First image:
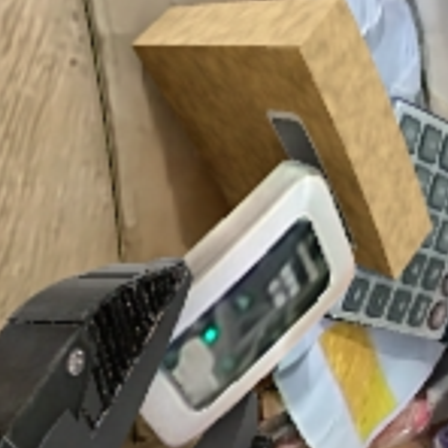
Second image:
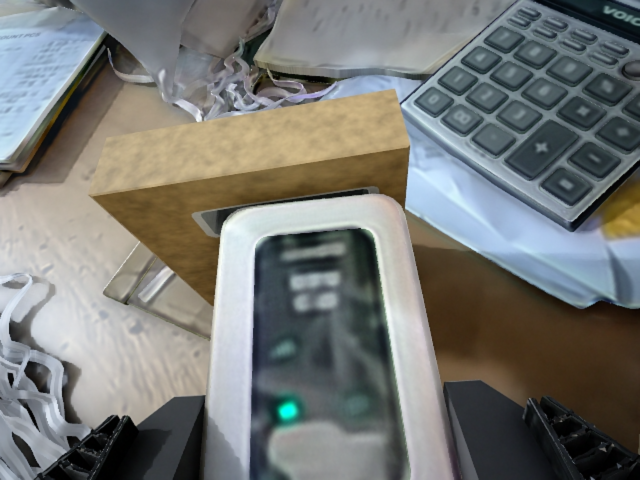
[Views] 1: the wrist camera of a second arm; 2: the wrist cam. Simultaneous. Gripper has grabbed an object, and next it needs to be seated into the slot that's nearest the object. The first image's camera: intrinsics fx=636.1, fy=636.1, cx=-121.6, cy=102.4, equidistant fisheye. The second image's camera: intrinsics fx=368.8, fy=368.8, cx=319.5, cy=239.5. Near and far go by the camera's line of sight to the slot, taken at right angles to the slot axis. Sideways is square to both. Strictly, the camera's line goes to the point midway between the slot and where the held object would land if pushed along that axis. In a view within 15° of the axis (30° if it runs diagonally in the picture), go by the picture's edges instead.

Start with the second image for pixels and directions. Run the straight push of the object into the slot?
No. Swing the object's tail end 3.1 degrees towards the camera, pivoting on its leading end. Shift the object 8.7 mm left and 7.8 mm away from the camera. Then slide it straight in.
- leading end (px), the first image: (330, 213)
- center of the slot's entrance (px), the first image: (315, 183)
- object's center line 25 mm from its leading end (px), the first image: (286, 261)
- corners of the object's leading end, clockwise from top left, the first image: (295, 157), (322, 166), (359, 265), (334, 253)
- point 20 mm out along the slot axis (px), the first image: (283, 222)
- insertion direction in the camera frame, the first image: [0.77, -0.64, 0.05]
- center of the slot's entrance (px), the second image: (287, 213)
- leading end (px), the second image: (311, 208)
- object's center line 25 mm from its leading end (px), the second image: (315, 274)
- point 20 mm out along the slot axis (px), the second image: (289, 260)
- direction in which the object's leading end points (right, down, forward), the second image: [-0.06, -0.88, 0.48]
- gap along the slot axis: 3.9 mm
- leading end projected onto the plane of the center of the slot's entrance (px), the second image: (311, 199)
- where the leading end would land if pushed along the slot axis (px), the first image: (336, 206)
